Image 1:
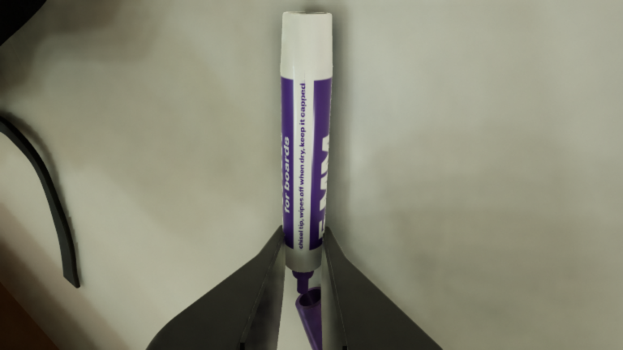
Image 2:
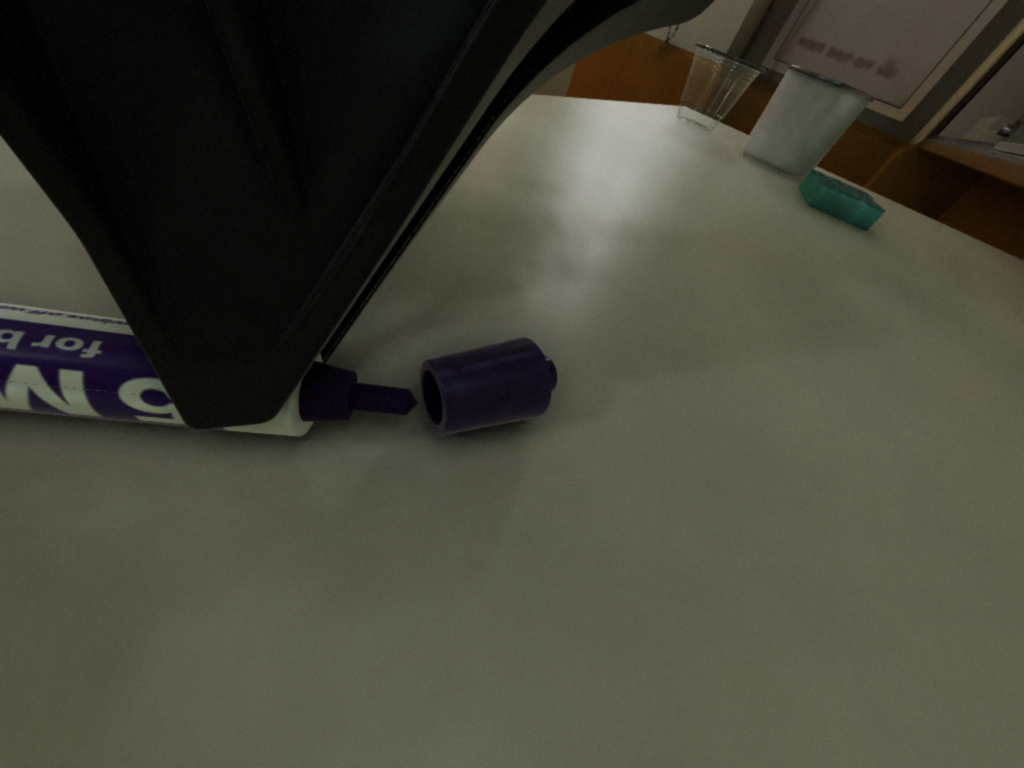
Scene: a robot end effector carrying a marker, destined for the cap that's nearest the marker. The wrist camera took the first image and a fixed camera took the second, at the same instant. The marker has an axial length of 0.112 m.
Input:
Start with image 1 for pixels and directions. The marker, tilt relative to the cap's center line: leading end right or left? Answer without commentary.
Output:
Left
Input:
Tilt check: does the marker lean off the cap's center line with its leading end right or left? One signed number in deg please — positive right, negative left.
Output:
-19
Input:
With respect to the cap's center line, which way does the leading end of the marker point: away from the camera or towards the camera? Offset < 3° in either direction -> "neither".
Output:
Away
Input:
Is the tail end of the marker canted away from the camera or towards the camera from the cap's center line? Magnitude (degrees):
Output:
18° towards
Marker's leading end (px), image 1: [302, 293]
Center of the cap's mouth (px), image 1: [310, 297]
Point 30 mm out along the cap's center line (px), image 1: [284, 239]
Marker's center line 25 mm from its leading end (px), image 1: [303, 248]
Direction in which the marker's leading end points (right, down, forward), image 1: [-0.02, 0.89, 0.45]
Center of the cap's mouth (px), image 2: [431, 397]
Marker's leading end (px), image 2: [418, 403]
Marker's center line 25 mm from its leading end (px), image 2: [273, 386]
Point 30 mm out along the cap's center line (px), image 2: [253, 435]
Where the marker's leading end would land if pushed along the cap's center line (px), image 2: [436, 399]
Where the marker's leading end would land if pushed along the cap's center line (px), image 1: [305, 299]
